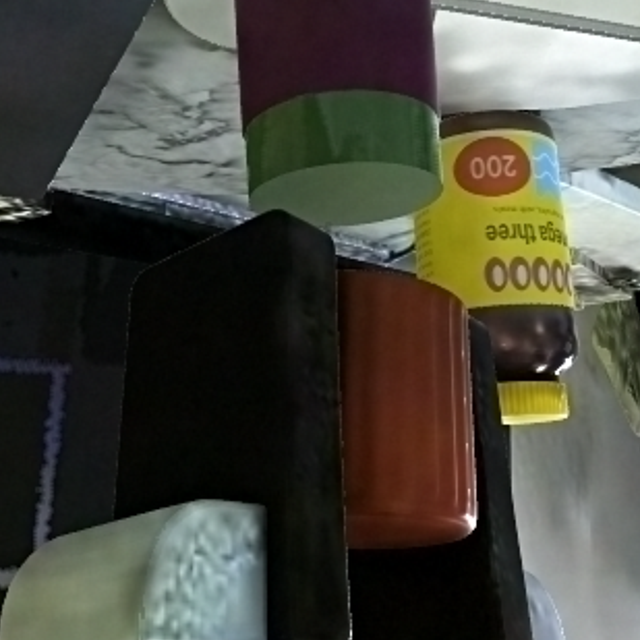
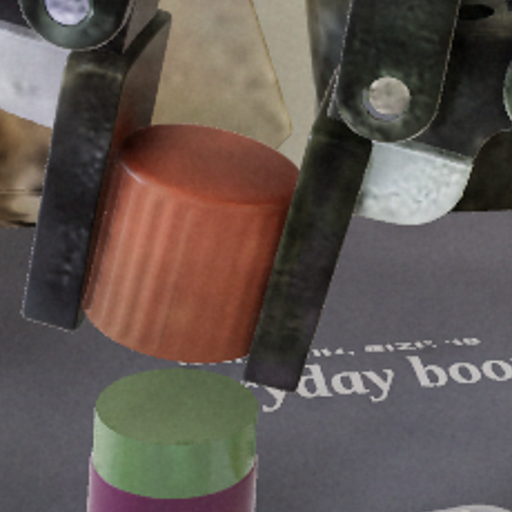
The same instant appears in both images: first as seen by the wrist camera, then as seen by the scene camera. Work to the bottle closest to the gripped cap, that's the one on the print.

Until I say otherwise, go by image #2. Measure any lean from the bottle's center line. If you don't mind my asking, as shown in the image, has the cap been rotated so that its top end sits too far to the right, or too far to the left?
Its top end sits 9.7° too far to the right.
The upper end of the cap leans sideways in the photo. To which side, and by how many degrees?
Right, 9.7°
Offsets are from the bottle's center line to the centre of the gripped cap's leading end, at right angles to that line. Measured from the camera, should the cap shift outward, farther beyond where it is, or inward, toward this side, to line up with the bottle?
Inward
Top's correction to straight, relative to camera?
4.5° away from the camera.
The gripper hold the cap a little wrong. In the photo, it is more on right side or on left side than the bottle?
Left side
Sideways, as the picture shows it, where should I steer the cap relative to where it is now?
Further right
